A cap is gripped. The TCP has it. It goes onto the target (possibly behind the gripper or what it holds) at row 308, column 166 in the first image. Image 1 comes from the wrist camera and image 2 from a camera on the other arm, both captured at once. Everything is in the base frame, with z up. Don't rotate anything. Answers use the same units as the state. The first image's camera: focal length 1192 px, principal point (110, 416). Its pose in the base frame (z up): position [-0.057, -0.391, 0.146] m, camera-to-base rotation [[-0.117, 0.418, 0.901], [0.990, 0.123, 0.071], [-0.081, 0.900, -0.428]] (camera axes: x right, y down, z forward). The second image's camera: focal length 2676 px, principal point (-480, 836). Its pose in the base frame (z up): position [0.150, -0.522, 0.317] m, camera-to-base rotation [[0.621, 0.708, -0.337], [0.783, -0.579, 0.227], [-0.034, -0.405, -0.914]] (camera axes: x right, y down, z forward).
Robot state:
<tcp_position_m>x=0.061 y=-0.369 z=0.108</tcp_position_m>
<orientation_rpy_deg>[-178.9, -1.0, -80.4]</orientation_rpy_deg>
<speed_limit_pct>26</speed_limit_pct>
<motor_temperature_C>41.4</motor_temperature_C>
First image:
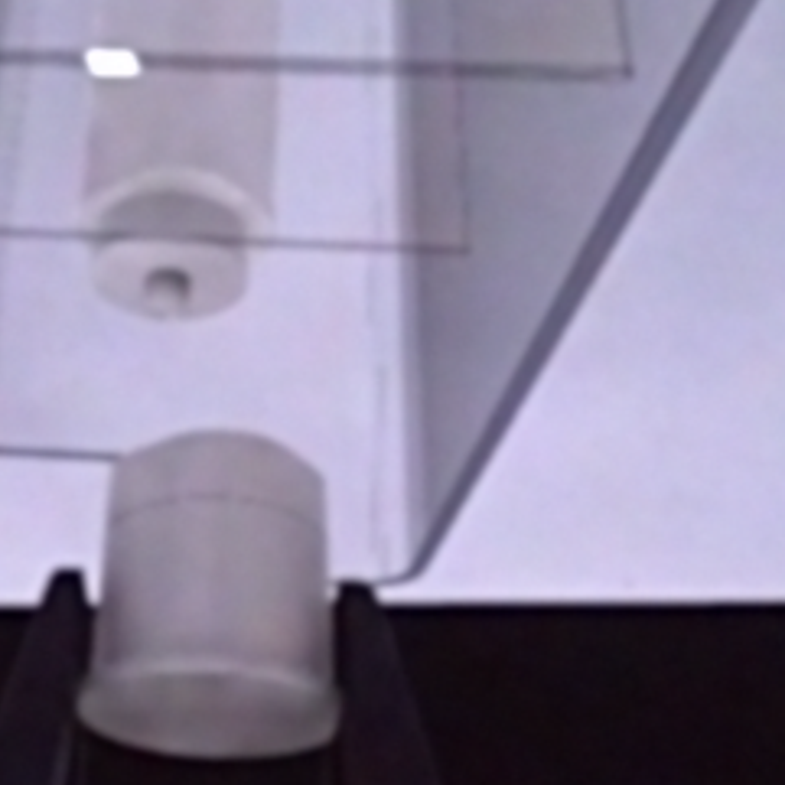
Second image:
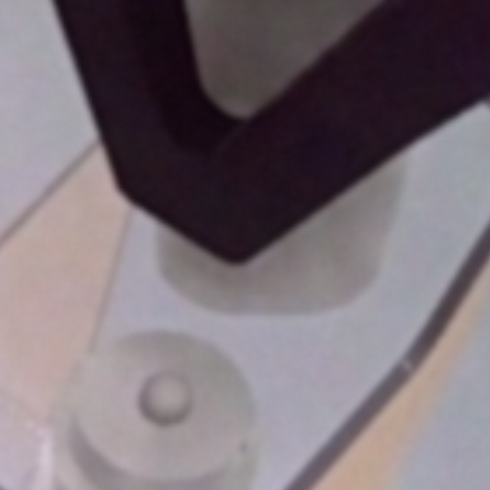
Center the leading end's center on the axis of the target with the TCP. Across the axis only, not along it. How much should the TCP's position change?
x=0.000 y=-0.007 z=0.000
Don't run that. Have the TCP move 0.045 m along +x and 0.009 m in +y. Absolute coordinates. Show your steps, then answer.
Now at x=0.061 y=-0.369 z=0.108
Move by x=0.045 y=0.009 z=0.000
x: 0.061 + 0.045 = 0.106
y: -0.369 + 0.009 = -0.360
z: 0.108 + 0.000 = 0.108
=> x=0.106 y=-0.360 z=0.108
